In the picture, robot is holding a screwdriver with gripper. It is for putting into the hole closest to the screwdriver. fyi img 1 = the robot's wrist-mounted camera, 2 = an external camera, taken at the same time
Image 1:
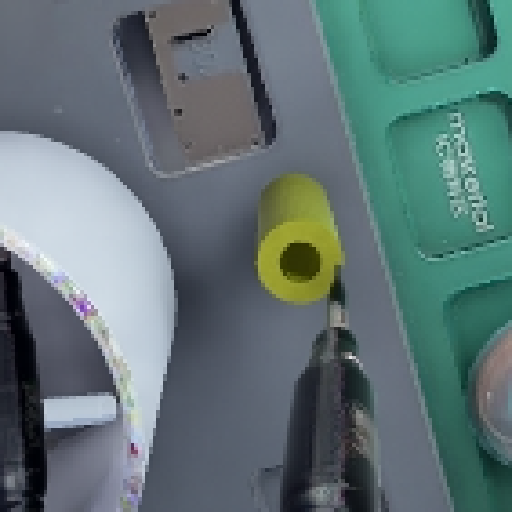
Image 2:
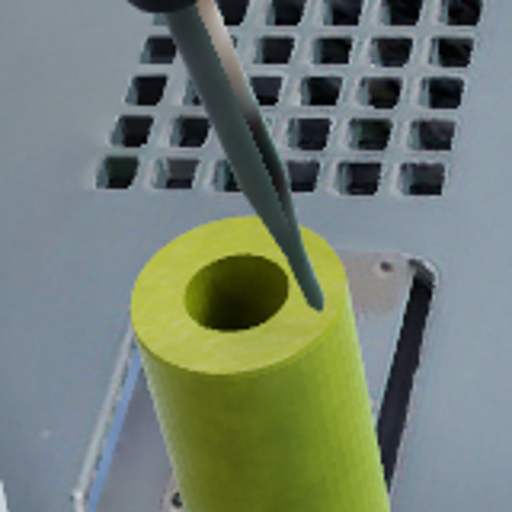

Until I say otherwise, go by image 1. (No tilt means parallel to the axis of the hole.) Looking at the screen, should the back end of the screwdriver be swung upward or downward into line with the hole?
upward

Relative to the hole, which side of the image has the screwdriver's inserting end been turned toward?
Right

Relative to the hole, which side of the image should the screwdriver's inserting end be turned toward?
Left

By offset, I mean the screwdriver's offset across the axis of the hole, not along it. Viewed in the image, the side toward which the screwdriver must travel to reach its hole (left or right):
Left
